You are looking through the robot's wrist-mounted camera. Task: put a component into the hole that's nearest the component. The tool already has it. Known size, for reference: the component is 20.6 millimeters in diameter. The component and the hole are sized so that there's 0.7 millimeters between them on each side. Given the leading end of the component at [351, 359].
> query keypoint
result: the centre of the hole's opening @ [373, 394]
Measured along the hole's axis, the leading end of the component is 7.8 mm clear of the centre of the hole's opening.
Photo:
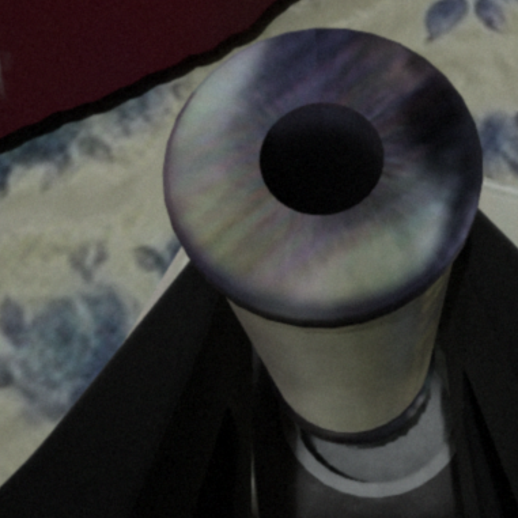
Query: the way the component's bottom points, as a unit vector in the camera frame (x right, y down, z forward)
[0.03, 0.45, 0.89]
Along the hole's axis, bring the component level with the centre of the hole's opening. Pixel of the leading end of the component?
[354, 377]
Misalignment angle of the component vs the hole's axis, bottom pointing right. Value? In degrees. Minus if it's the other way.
0
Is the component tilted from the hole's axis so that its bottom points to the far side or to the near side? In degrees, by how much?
6° to the far side
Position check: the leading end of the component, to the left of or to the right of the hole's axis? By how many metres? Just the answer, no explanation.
0.0023 m left
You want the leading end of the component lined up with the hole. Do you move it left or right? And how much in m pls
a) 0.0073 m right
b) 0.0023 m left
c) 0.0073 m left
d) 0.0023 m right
d
